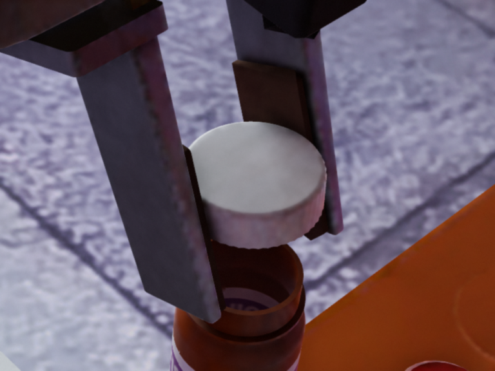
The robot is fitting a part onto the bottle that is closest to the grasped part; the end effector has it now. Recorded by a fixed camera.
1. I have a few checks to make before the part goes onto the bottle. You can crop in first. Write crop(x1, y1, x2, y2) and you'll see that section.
crop(130, 60, 390, 320)
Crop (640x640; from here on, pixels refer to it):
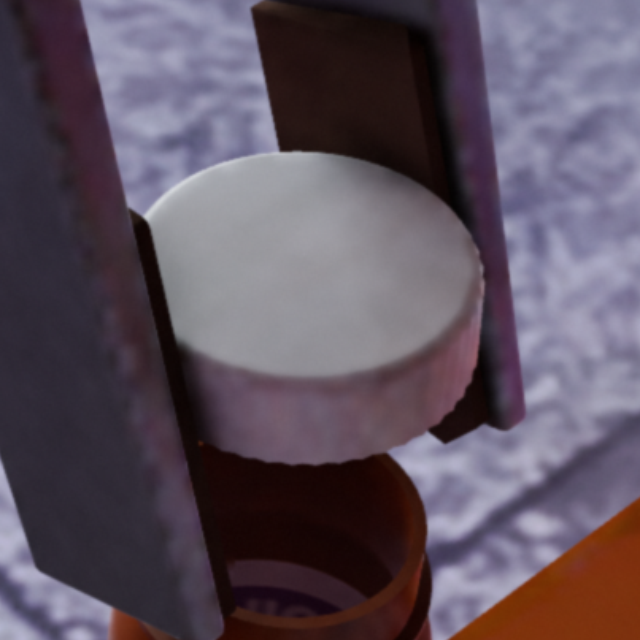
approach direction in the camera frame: [-0.09, 0.70, 0.71]
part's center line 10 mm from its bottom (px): (303, 267)
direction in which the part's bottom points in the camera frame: [-0.03, 0.74, 0.68]
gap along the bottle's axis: 29.5 mm
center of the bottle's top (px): (287, 518)
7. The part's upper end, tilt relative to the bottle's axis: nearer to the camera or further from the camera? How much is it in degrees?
further, 3 deg
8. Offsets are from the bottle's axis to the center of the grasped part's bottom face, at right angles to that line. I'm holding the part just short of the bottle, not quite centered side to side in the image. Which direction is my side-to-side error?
Leftward.
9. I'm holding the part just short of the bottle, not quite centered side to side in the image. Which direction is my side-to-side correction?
Rightward.
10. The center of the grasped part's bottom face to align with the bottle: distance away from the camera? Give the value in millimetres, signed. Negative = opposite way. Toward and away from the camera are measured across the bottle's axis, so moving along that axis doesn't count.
1.1
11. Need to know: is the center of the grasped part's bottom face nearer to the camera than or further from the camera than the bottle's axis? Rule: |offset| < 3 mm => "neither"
neither
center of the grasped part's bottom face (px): (300, 339)
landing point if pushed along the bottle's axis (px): (275, 524)
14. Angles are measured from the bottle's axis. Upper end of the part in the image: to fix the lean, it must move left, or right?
right
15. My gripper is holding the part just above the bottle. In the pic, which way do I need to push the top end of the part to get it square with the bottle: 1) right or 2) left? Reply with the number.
1
